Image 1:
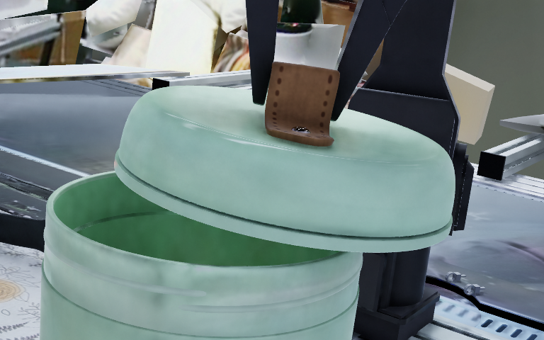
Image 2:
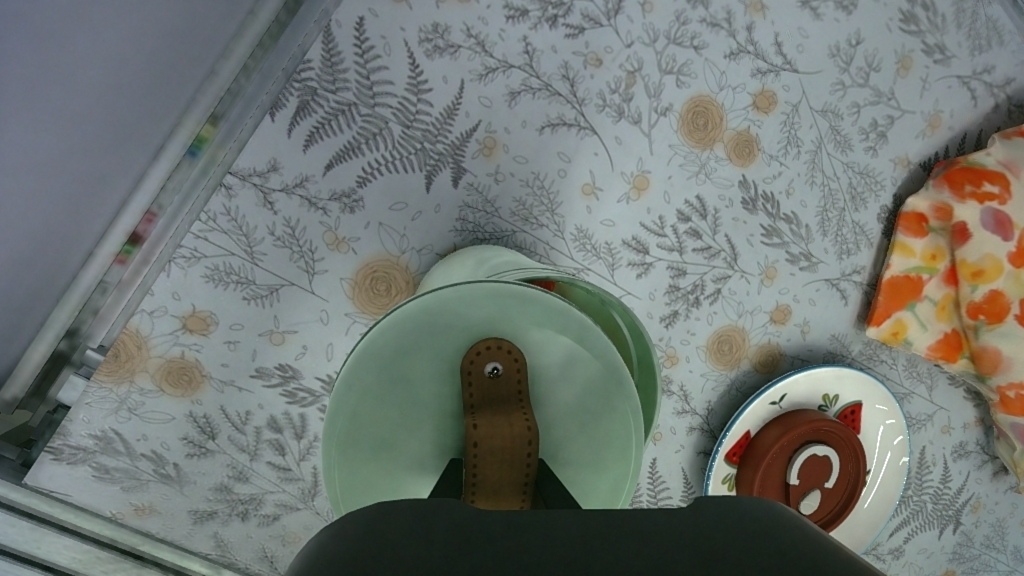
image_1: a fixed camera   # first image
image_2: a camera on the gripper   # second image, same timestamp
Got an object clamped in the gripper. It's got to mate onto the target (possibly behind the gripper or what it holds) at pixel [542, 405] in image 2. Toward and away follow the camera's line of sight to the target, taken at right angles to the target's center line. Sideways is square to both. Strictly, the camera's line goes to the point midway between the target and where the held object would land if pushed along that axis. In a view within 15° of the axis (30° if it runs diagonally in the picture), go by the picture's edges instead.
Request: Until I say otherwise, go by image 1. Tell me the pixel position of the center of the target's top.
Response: (209, 209)

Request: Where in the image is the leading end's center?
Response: (283, 189)

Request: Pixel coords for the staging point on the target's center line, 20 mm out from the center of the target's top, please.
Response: (214, 150)

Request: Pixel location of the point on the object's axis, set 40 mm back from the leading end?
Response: (306, 72)

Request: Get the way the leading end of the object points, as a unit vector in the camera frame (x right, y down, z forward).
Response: [-0.19, 0.95, 0.23]

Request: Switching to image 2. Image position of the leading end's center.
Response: (486, 428)

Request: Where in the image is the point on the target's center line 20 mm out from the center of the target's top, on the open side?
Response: (557, 428)

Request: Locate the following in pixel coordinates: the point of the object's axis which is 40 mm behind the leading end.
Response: (495, 494)

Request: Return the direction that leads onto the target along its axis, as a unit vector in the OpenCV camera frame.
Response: [-0.20, -0.15, 0.97]

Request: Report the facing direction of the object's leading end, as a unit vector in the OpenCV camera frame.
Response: [-0.12, -0.17, 0.98]

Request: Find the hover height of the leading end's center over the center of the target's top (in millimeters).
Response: 8.3 mm

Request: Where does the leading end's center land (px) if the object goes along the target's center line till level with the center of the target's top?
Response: (482, 418)

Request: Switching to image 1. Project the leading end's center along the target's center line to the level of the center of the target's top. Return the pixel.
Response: (280, 213)

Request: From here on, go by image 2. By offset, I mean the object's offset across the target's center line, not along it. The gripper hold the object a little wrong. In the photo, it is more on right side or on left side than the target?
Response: Left side

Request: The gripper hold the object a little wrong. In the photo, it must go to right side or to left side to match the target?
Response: Right side

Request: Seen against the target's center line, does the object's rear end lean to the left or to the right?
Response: Left

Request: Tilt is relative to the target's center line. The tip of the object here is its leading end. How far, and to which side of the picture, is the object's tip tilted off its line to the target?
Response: 4° to the right
